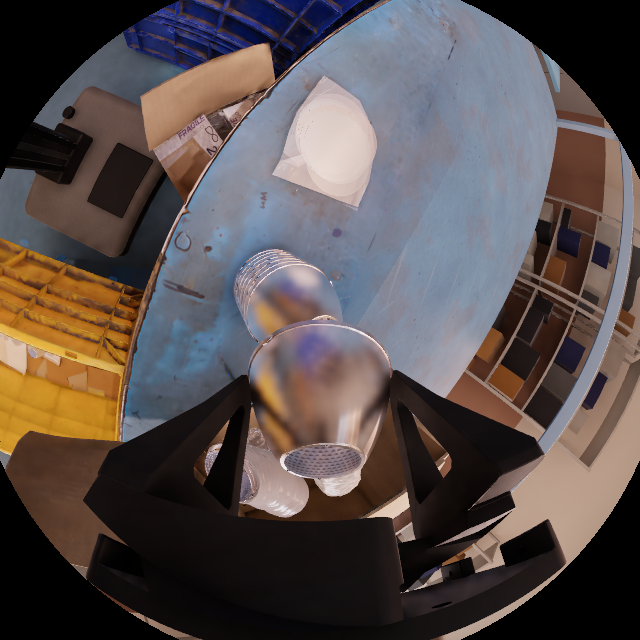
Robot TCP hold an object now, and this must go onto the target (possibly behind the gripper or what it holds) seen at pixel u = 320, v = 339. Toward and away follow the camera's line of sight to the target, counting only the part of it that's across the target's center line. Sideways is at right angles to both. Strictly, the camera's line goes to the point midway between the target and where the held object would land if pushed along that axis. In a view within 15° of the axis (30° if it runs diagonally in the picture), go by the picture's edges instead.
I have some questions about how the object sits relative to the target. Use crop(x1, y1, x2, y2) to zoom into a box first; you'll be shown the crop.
crop(130, 280, 400, 550)
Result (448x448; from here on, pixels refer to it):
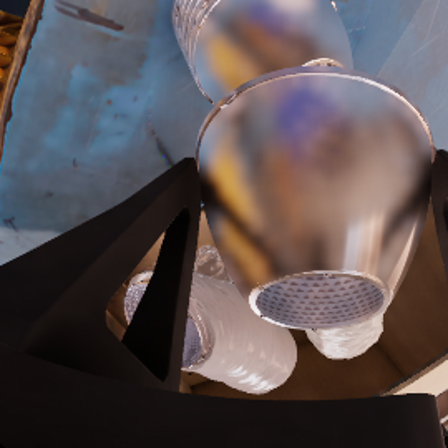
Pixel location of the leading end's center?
x=315, y=168
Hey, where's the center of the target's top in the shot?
x=315, y=99
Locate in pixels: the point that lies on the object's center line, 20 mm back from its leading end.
x=317, y=221
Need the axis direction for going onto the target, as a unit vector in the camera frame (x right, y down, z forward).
[-0.46, -0.44, 0.77]
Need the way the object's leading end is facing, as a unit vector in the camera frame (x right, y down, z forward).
[-0.02, -0.51, 0.86]
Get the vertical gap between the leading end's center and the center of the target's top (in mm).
28.4
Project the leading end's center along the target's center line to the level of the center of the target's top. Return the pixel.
x=277, y=117
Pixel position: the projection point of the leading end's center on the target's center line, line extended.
x=358, y=145
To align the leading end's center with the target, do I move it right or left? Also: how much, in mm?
14.5 mm right
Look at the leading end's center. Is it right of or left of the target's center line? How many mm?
14.5 mm left
